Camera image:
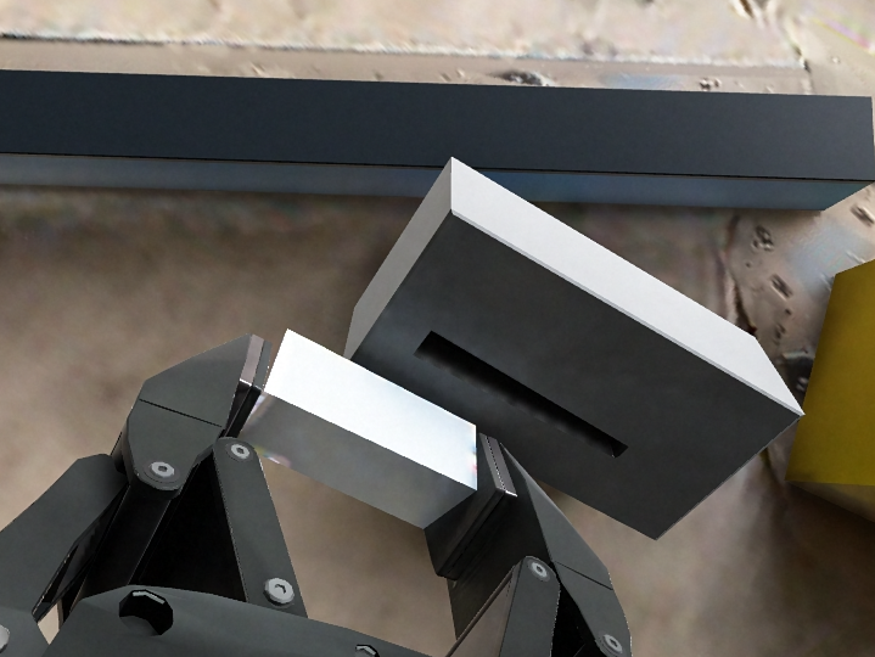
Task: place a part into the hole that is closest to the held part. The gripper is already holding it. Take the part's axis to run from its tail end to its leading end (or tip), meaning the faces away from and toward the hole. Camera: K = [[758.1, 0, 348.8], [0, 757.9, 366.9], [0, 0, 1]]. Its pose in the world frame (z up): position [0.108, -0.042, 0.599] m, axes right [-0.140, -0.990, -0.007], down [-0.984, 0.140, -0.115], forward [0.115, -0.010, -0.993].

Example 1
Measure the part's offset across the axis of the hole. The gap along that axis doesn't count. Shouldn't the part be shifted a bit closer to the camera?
No
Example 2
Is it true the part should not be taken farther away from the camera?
No
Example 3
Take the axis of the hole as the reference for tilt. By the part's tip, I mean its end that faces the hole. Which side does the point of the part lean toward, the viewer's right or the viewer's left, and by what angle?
The viewer's right, 3°
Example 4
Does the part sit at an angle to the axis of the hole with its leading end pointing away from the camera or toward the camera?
Toward
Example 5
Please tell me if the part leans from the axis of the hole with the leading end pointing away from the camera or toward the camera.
Toward
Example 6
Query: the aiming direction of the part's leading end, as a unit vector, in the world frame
[0.72, -0.25, -0.65]
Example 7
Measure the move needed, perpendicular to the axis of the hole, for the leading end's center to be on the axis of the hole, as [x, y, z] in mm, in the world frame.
[-9.9, -30.1, -0.2]
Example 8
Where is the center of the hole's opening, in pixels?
(527, 397)
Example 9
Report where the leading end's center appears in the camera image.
(383, 379)
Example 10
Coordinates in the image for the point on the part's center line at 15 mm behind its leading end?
(374, 429)
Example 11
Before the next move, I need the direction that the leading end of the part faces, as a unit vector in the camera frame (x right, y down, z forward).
[0.15, -0.66, 0.73]
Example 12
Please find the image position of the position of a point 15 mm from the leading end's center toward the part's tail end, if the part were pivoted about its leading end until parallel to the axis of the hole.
(378, 420)
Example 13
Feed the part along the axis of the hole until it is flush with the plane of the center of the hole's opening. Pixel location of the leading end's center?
(384, 371)
